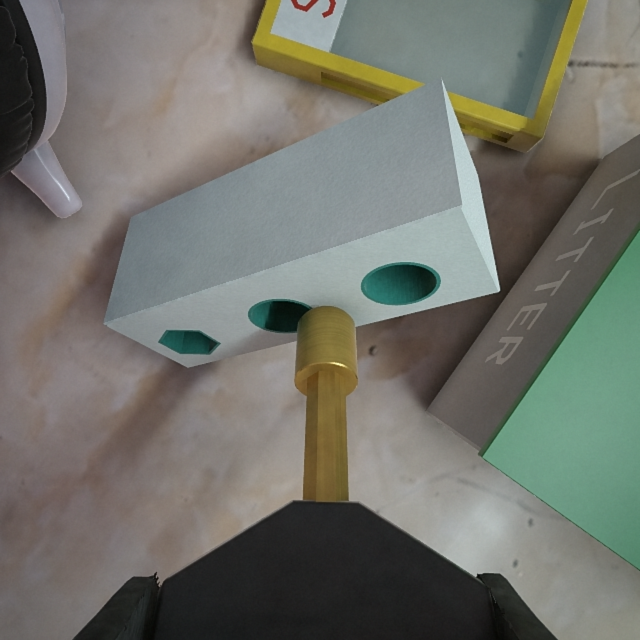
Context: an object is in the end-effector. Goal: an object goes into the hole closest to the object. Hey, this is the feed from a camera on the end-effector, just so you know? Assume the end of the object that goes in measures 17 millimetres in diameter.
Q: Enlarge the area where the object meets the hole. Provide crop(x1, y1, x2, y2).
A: crop(160, 230, 510, 580)
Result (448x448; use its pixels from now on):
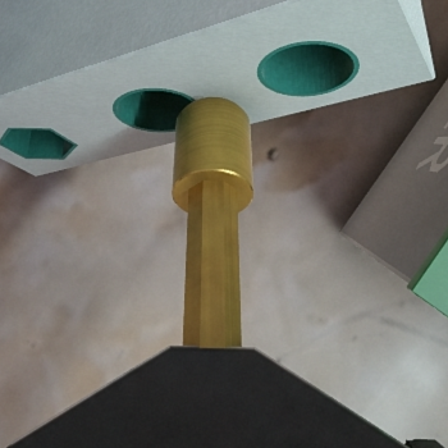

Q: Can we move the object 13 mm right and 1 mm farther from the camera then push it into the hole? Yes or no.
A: No. That move goes the wrong way. Tilt the object's tail end 15° farther from the camera, pivoting on its leading end. Move the object 13 mm left and 1 mm farther from the camera. Then guide it straight in.
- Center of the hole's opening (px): (157, 111)
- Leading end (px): (213, 119)
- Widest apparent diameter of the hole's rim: 81 px
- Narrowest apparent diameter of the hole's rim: 40 px
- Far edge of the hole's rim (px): (158, 130)
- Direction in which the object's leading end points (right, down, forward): [0.01, -0.72, 0.70]
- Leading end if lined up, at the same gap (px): (157, 119)
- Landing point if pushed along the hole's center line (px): (213, 111)
